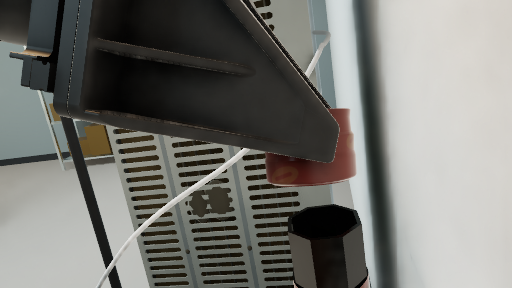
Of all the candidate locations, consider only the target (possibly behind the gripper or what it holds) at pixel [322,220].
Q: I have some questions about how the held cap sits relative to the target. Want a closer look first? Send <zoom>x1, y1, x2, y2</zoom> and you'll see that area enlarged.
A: <zoom>230, 118, 400, 288</zoom>
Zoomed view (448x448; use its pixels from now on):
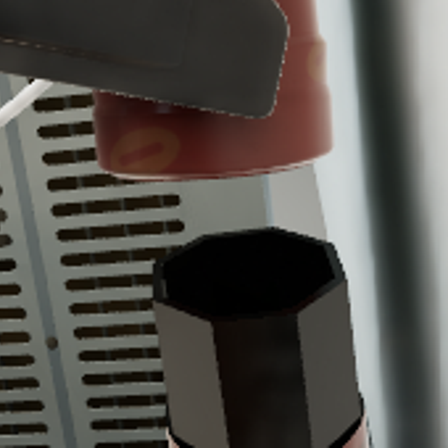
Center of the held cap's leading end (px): [215, 167]
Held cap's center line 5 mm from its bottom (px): [211, 130]
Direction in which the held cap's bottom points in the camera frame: [0.09, 1.00, 0.00]
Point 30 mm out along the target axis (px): [217, 56]
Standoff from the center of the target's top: 13.0 mm
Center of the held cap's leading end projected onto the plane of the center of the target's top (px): [226, 253]
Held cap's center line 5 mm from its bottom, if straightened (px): [210, 132]

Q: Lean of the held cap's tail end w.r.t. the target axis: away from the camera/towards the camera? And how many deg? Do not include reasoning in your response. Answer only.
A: Away, 16 degrees

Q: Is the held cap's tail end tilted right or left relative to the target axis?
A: Right

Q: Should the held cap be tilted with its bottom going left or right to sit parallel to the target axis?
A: Right

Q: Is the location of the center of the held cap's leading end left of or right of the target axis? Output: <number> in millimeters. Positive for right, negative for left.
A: -2.2

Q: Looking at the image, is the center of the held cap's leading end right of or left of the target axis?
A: Left

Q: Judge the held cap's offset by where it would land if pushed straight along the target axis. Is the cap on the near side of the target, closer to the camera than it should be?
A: No

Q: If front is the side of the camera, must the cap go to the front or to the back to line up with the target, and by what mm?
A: To the front, 5.7 mm.
